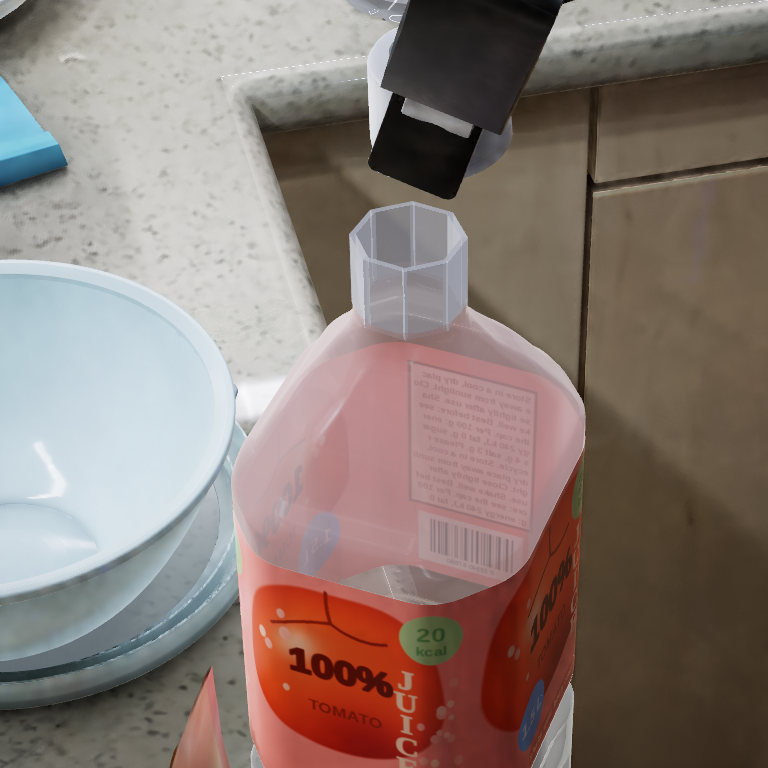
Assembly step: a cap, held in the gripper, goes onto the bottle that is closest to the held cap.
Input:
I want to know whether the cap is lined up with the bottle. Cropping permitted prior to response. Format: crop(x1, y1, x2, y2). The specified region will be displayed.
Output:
crop(220, 40, 560, 380)
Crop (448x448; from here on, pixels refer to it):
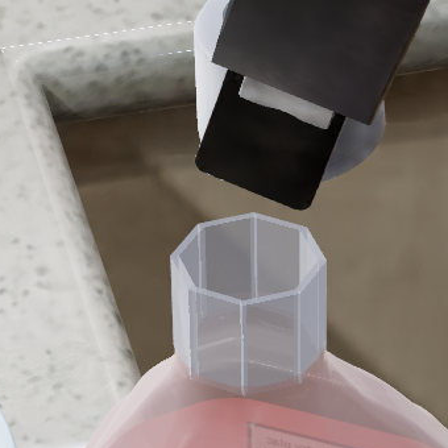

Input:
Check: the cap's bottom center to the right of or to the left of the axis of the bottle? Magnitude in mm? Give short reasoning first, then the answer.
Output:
Bottom at [292, 127], bottle at [248, 257]
Gap along the axis ≈ 19.4 mm
Pushed straight on, it lands at [292, 218]
Its miss has a component of 44.5 px to the right
Scale that way ≈ 5.64 px/mm
Offset = 44.5 / 5.64 = 7.9 mm
Final answer: 7.9 mm right

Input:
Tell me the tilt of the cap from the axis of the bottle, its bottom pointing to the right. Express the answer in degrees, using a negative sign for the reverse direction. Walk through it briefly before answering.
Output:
Bottom at [292, 127]
10 mm back along its center line: [287, 82]
If it were straight, that would be at [292, 79]
The difference has a component of 5.2 px to the left
At about 5.8 px/mm, that's 5.2 / 5.8 = 0.9 mm
Its tail end leans asin(0.9 / 10) = 5° that way, so its bottom points to the right
Final answer: 5

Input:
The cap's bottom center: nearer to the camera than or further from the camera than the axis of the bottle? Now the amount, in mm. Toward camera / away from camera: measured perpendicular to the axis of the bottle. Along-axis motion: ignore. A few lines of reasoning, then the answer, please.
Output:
Bottom at [292, 127], bottle at [248, 257]
Gap along the axis ≈ 19.4 mm
Pushed straight on, it lands at [292, 218]
Its miss has a component of 39.3 px further from the camera
Scale that way ≈ 3.35 px/mm
Offset = 39.3 / 3.35 = 11.7 mm
Final answer: 11.7 mm further

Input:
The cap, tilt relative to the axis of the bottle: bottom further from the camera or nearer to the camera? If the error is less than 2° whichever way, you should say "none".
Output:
Further

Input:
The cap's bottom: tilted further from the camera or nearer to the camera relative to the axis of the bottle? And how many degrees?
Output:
5° further

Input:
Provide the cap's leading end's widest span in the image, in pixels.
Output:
186

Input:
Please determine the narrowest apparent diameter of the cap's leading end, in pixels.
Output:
117

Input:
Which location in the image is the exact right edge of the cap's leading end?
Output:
[386, 120]

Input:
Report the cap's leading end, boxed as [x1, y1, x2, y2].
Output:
[200, 69, 385, 188]

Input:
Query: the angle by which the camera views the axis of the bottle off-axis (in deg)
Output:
53

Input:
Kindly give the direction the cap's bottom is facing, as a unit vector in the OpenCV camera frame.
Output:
[0.11, 0.71, 0.70]
